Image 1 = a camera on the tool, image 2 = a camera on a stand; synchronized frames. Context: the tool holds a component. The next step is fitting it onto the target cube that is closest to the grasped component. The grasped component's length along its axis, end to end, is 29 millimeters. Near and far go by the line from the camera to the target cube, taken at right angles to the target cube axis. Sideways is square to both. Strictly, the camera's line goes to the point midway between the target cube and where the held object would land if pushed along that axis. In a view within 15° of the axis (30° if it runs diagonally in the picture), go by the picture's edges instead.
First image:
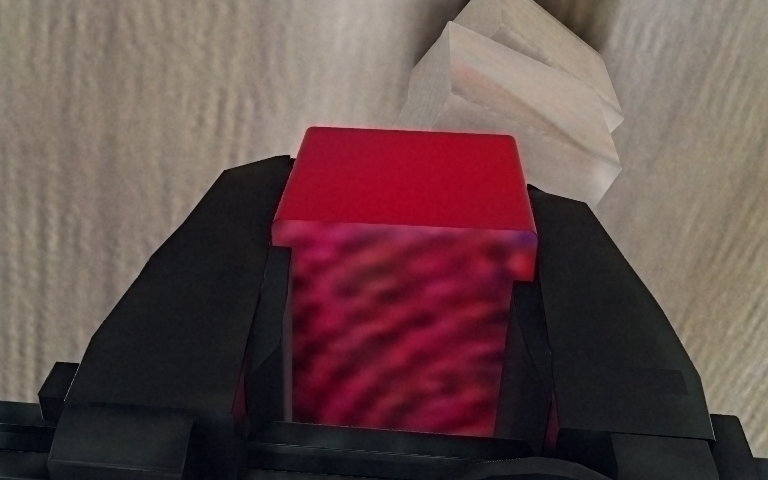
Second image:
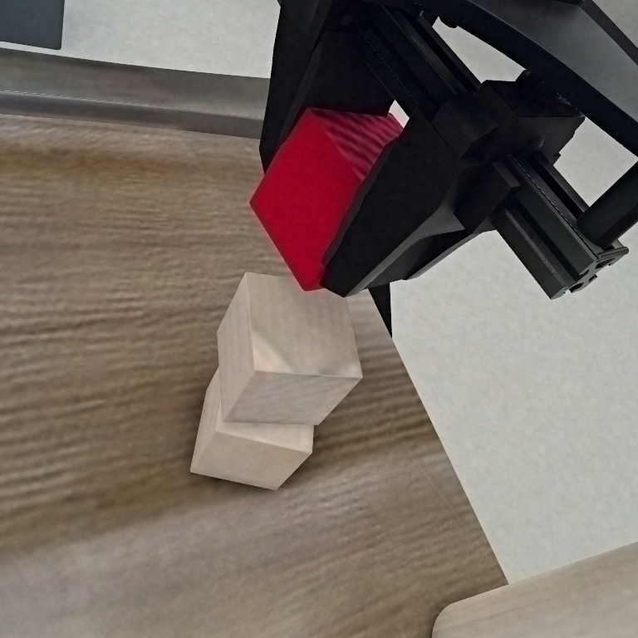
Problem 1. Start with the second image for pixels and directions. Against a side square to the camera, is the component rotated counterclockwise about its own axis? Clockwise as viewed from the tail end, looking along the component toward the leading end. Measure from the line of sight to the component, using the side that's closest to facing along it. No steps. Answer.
no
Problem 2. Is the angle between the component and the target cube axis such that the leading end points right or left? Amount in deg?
left, 3 degrees
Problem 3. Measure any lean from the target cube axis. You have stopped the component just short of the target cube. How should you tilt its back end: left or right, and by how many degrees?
Left, 3°
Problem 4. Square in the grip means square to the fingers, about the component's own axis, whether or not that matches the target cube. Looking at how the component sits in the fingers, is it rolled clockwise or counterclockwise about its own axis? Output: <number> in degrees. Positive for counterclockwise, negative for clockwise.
2
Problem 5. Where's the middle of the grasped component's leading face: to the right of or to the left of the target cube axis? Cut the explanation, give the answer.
left
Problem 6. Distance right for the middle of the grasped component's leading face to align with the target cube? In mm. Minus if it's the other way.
8.2
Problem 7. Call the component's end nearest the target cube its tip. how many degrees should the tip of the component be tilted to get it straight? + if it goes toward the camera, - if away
-5°
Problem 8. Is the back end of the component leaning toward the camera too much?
No
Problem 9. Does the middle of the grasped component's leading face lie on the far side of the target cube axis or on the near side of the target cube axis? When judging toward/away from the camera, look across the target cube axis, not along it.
far side
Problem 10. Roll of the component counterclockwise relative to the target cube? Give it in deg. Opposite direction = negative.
23
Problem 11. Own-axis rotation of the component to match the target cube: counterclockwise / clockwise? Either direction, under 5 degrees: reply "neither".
clockwise
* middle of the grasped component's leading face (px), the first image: (406, 225)
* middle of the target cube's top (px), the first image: (493, 205)
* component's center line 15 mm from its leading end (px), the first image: (403, 278)
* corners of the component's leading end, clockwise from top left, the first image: (305, 125), (516, 134), (498, 316), (307, 307)
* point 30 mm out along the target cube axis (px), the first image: (505, 325)
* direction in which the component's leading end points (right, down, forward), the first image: [0.05, -0.46, 0.89]
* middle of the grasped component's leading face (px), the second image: (318, 240)
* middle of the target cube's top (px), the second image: (304, 323)
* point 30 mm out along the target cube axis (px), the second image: (355, 248)
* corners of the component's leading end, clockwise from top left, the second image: (247, 201), (331, 198), (385, 277), (303, 292)
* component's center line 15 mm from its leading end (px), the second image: (349, 197)
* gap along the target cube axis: 15.6 mm
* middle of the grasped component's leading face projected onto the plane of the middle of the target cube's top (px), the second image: (296, 278)
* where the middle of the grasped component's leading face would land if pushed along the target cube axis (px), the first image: (409, 171)
